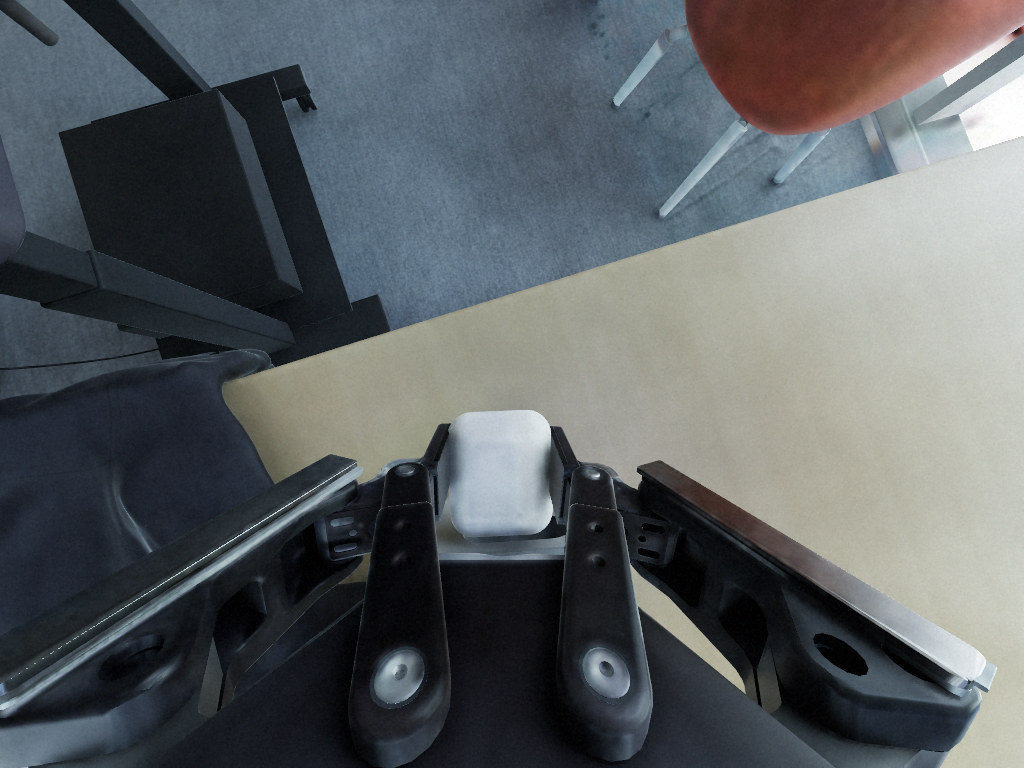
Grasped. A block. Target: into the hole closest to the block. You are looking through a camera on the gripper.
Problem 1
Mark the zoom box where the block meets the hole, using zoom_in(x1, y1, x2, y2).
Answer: zoom_in(380, 350, 650, 620)
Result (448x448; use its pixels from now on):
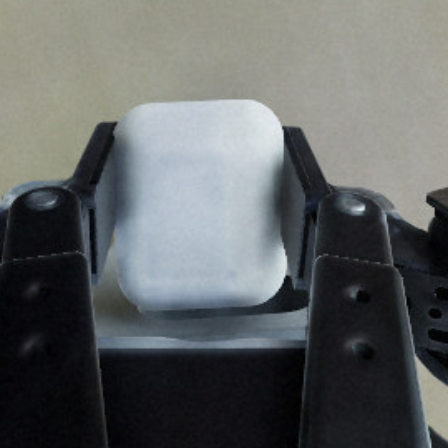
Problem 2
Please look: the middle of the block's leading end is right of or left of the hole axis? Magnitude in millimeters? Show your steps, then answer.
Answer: Leading end at [202, 300], hole at [227, 295]
Gap along the axis ≈ 1.1 mm
Pushed straight in, it lands at [203, 305]
Its miss has a component of 25.3 px left
Scale that way ≈ 3.86 px/mm
Offset = 25.3 / 3.86 = 6.6 mm
Final answer: left, 6.6 mm
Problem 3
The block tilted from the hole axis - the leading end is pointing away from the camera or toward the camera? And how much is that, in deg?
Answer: away, 9 degrees
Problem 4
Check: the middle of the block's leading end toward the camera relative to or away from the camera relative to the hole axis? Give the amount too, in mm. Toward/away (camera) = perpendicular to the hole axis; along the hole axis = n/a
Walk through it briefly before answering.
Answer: Leading end at [202, 300], hole at [227, 295]
Gap along the axis ≈ 1.1 mm
Pushed straight in, it lands at [203, 305]
Its miss has a component of 8.3 px toward the camera
Scale that way ≈ 1.51 px/mm
Offset = 8.3 / 1.51 = 5.5 mm
Final answer: toward, 5.5 mm
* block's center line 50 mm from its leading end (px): [195, 106]
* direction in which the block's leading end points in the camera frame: [0.03, 1.00, 0.09]
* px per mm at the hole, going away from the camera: 1.5
